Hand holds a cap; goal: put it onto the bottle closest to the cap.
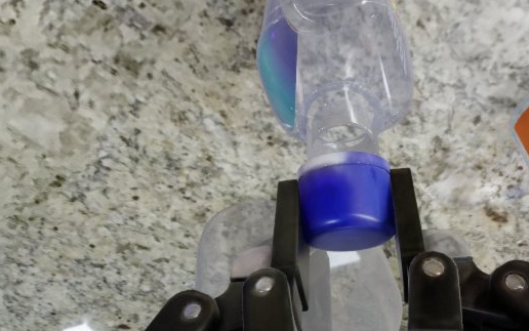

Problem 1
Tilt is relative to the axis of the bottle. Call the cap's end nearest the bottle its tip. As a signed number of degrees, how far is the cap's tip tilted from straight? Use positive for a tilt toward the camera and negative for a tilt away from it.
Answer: +25°

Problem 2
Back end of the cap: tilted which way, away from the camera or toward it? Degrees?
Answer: Away from the camera, 25°

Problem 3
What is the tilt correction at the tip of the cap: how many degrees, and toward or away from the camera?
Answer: 25° away from the camera
